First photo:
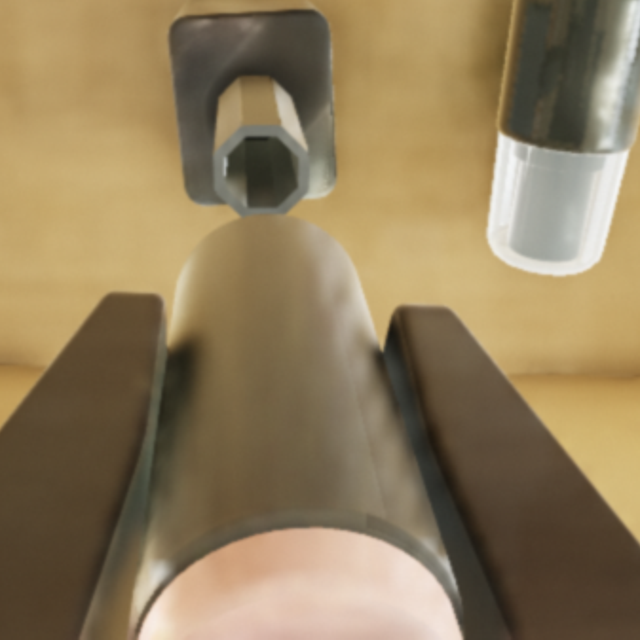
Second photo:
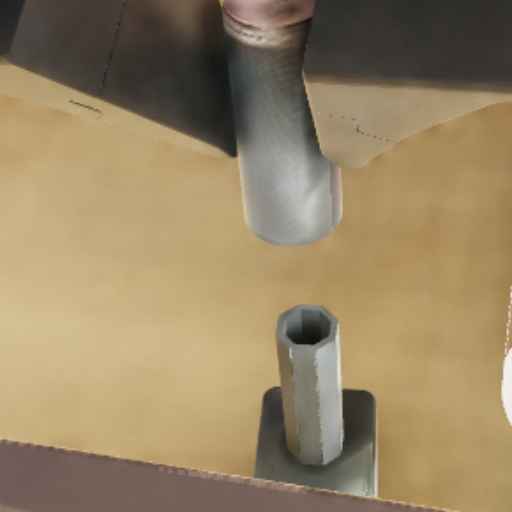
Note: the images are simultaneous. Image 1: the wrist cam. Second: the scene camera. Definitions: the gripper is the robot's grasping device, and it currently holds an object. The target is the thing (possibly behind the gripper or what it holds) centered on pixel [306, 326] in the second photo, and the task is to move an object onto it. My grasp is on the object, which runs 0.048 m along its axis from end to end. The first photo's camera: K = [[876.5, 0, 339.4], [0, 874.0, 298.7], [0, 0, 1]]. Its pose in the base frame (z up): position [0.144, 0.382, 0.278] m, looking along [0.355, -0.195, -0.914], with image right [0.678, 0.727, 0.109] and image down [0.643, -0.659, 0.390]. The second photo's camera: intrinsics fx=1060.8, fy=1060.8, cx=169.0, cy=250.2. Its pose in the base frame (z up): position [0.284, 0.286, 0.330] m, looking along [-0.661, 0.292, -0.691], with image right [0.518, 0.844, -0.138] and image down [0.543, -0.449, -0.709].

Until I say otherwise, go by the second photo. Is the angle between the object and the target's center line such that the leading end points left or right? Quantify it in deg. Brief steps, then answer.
Leading end at [293, 212]
30 mm back along its center line: [282, 71]
If it were straight, that would be at [282, 71]
The difference has a component of 0.2 px left
At about 6.43 px/mm, that's 0.2 / 6.43 = 0.0 mm
Its rear end leans asin(0.0 / 30) = 0° that way
Answer: 0 deg
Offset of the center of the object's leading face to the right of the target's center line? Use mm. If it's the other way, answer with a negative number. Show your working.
Leading end at [293, 212], target at [306, 326]
Gap along the axis ≈ 34.2 mm
Pushed straight on, it lands at [303, 338]
Its miss has a component of 4.5 px left
Scale that way ≈ 5.05 px/mm
Offset = 4.5 / 5.05 = 0.9 mm
Answer: -0.9
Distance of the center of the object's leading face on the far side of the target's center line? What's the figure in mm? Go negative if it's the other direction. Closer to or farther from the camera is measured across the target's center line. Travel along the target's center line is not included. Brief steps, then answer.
The second photo: leading end at [293, 212], target at [306, 326]
The first photo: leading end at [269, 301], target at [261, 172]
Let g be the gap along the axis, d the offset away from the second photo's camera, and s the offset to the right in the second photo
s ≈ -0.9 mm
In the second photo it looks 20.3 mm out along the axis: 0.66 g + 0.75 d = 20.3
In the first photo it looks 11.8 mm out along the axis: 0.26 g - 0.96 d - 0.1 s = 11.8
Solving: g = 34.1 mm, d = -3.0 mm
Answer: -3.0
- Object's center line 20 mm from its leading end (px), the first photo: [278, 411]
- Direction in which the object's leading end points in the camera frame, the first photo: [-0.11, -0.39, 0.91]
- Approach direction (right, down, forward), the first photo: [-0.11, -0.39, 0.91]
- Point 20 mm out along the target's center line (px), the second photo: [301, 256]
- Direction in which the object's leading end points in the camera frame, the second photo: [0.14, 0.71, 0.69]
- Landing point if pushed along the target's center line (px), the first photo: [259, 197]
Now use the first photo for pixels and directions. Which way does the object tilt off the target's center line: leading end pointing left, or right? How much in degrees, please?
0 deg
